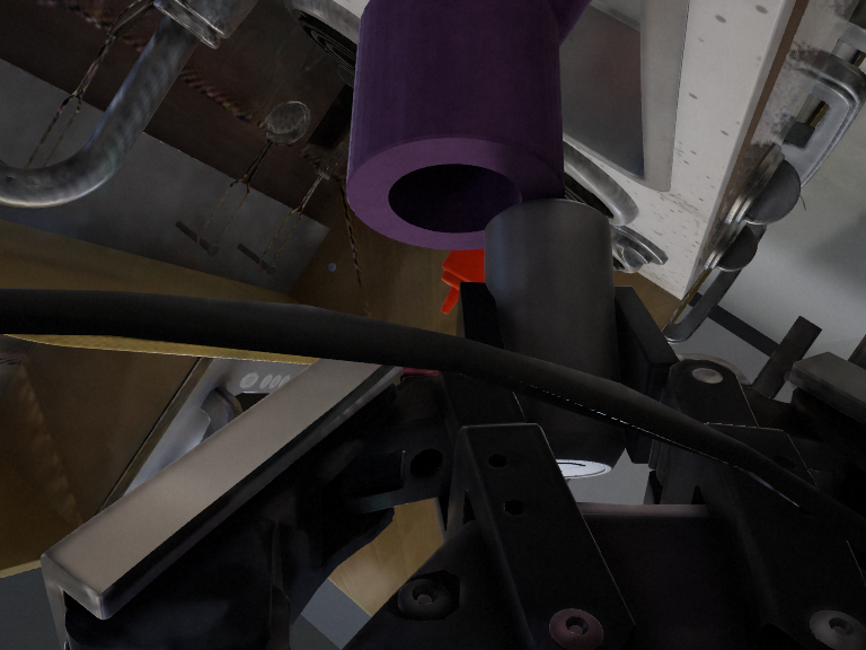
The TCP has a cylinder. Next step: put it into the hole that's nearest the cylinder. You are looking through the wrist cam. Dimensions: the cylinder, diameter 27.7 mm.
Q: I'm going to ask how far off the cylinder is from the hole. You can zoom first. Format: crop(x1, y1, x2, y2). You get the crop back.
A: crop(300, 50, 800, 550)
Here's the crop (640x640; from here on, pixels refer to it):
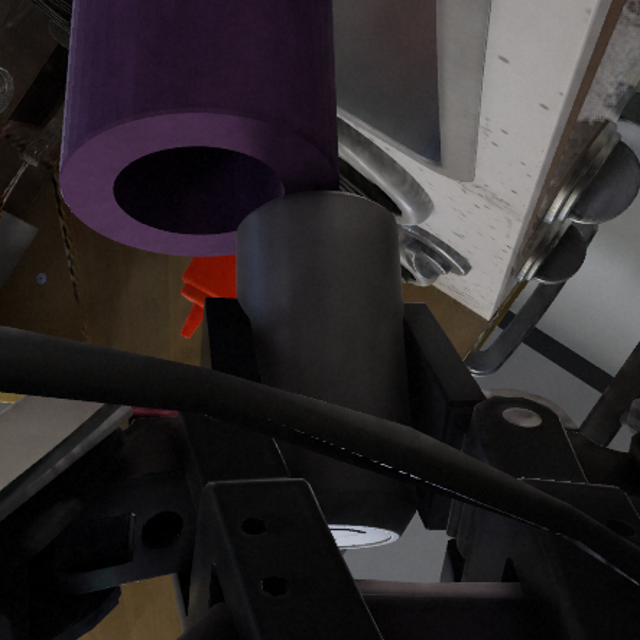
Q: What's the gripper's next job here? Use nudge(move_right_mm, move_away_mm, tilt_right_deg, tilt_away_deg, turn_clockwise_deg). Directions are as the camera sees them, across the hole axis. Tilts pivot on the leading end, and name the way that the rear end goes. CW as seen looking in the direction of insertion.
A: nudge(-19.9, -8.8, 0, -1, 0)
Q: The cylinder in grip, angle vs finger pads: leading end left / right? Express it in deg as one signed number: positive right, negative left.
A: 0
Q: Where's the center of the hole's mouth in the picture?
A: (198,194)
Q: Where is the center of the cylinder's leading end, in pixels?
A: (315,224)
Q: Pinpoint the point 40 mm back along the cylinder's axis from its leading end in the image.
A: (324,447)
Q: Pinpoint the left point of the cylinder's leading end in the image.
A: (237,226)
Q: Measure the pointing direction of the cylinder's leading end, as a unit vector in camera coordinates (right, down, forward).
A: [0.02, -0.94, 0.35]
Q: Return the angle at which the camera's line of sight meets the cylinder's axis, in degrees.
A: 62°
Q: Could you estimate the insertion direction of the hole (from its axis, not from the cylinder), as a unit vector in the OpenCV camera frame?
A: [0.03, -0.93, 0.36]
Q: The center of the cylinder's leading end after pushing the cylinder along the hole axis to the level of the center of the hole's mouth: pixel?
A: (315,218)
